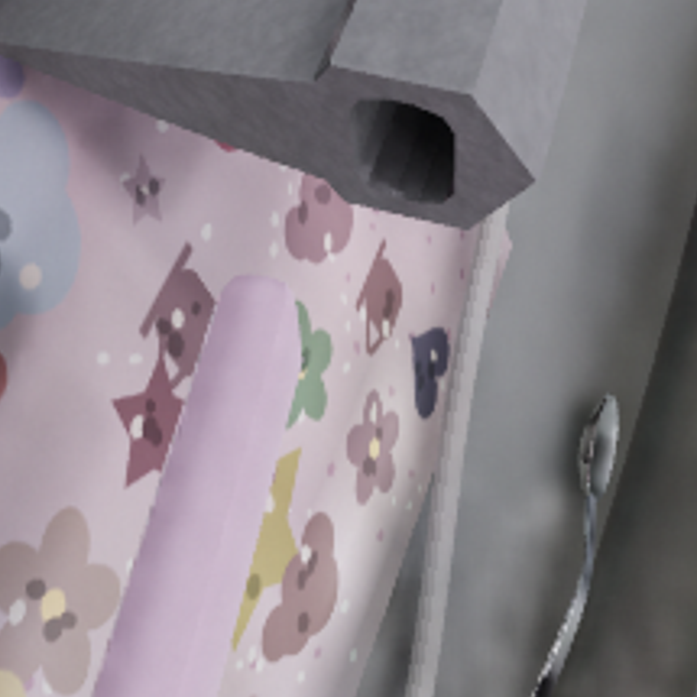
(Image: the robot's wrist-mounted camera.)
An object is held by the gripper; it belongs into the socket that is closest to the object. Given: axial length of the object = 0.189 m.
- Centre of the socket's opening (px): (403, 153)
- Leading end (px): (267, 307)
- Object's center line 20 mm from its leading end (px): (218, 472)
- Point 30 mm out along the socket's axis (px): (317, 384)
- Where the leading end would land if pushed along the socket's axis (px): (340, 132)
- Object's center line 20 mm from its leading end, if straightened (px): (195, 477)

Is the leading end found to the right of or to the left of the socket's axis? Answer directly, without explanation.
Left

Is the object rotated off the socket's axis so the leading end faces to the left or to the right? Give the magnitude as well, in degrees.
5° left

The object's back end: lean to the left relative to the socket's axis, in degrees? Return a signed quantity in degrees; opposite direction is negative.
-5

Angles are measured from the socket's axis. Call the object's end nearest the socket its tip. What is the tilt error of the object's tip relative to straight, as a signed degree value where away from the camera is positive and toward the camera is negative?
+9°

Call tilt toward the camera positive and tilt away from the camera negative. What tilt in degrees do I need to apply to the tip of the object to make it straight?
+9°
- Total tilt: 11°
